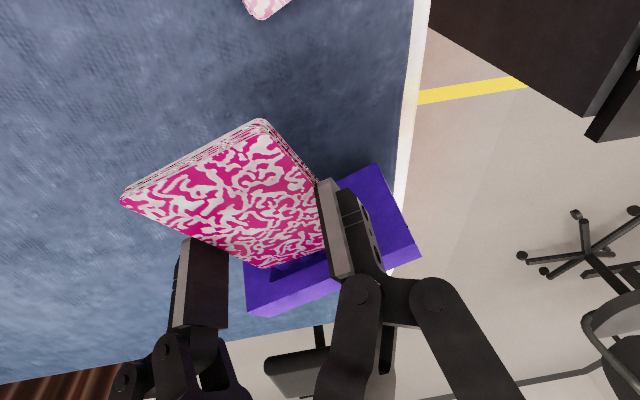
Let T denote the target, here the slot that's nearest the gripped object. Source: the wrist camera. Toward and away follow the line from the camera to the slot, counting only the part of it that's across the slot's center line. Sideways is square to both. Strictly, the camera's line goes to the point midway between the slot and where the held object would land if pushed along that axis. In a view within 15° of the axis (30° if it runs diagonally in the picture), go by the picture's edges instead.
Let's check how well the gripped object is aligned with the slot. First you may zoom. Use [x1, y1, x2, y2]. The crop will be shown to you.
[100, 40, 460, 400]
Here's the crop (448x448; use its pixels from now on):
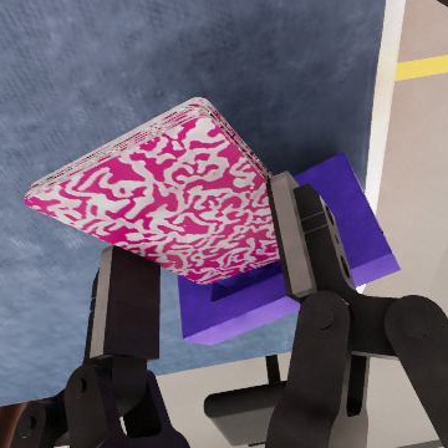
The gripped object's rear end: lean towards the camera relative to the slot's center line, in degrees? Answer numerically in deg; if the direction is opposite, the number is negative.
0.7
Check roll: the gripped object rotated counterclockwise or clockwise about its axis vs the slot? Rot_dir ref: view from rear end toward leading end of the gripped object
Clockwise
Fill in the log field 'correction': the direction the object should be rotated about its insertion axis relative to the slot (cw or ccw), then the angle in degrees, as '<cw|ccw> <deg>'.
ccw 4.3
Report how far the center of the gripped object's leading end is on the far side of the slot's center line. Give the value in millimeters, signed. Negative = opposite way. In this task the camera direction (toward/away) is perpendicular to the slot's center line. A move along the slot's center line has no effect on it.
3
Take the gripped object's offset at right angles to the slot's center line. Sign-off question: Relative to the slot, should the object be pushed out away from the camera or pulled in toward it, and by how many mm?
In toward the camera, 3 mm
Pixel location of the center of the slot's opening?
[270, 266]
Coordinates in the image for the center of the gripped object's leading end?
[262, 261]
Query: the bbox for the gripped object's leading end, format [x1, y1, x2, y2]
[209, 235, 322, 285]
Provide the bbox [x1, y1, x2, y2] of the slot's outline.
[210, 231, 336, 299]
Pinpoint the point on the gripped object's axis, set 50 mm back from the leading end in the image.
[194, 216]
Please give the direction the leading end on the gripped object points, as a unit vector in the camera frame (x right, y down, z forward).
[0.42, 0.44, 0.79]
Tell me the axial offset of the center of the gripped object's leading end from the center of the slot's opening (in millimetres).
4 mm
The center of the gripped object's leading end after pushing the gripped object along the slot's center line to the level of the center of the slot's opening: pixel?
[266, 263]
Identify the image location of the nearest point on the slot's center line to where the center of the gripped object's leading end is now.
[266, 264]
